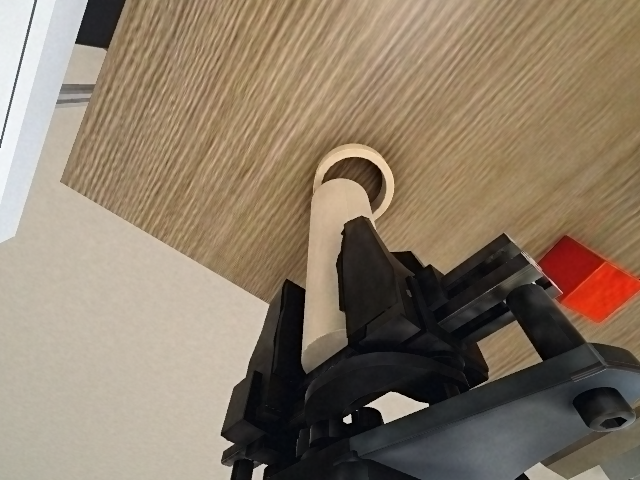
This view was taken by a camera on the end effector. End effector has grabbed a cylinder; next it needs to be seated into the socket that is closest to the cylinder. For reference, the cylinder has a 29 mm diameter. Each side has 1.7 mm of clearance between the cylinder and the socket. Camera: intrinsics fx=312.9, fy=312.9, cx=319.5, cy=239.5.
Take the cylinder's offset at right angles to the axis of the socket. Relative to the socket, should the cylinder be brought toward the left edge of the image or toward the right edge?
It should be brought toward the right edge.
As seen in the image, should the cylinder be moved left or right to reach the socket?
Right
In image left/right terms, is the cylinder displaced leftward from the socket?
Yes
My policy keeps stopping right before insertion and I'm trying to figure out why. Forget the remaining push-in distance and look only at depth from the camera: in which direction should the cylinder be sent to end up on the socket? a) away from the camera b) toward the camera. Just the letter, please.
b
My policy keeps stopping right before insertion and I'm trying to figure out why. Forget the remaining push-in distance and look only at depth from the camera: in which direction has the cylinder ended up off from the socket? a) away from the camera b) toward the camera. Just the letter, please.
a
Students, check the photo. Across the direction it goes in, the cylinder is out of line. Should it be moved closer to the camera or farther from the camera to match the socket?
Closer
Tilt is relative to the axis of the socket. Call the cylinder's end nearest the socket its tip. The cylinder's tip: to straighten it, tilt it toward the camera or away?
Away, by 9°.
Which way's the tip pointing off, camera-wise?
Toward the camera.
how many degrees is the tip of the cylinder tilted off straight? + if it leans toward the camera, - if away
+9°
